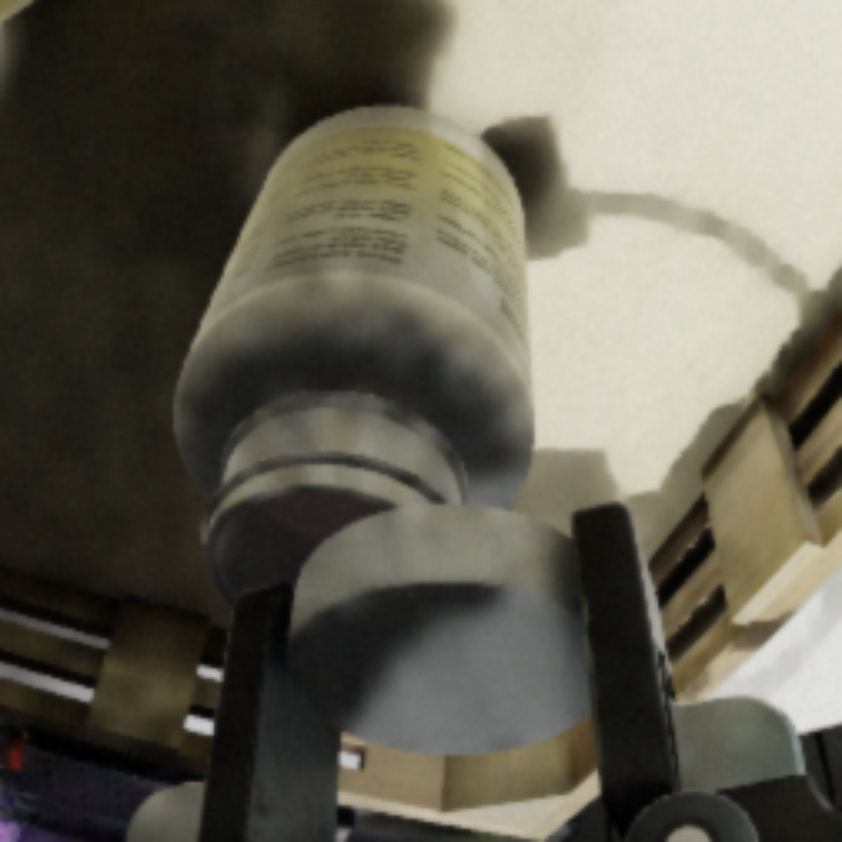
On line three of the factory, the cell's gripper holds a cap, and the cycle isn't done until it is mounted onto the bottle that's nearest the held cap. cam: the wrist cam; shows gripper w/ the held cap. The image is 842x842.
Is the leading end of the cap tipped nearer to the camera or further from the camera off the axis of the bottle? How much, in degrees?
Nearer, 1°
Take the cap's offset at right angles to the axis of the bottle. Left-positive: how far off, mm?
-16.7 mm
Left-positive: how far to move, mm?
16.7 mm
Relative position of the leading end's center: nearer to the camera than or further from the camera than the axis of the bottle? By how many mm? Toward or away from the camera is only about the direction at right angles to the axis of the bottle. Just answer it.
Nearer, 3.4 mm
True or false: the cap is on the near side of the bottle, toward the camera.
True
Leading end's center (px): (451,609)
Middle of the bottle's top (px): (328,575)
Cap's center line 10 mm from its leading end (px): (450,675)
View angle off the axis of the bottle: 51°
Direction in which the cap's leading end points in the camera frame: [0.03, -0.72, 0.69]
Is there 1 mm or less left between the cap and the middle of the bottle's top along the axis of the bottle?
No
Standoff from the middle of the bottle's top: 6.1 mm
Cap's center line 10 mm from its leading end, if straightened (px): (448,674)
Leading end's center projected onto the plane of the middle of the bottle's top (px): (453,573)
